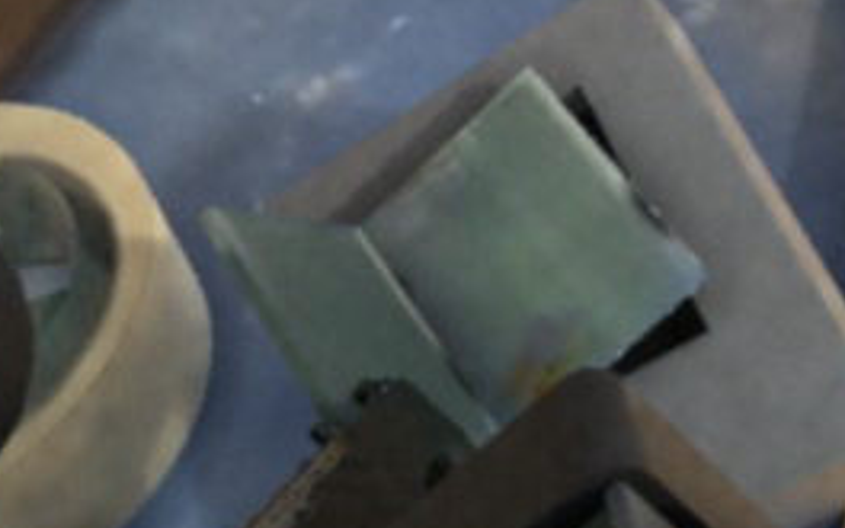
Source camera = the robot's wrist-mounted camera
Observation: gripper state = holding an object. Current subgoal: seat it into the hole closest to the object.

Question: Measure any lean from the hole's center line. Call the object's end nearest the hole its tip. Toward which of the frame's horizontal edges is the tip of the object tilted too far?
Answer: Toward the top edge

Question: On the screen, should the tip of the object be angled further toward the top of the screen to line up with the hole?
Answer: No

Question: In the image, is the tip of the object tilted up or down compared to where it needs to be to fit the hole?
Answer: up

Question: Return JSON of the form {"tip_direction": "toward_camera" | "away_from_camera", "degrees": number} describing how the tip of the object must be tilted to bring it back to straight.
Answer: {"tip_direction": "toward_camera", "degrees": 4}

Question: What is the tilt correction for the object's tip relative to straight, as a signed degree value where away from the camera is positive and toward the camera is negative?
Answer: -4°

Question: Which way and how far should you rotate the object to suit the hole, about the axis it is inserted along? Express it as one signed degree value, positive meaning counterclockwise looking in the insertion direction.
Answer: -12°

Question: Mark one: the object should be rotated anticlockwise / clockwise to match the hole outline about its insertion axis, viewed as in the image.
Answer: clockwise

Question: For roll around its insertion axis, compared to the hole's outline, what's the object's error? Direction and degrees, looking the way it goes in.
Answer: Counterclockwise 12°

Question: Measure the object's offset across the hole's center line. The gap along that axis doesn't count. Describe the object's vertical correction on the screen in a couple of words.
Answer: Move it down
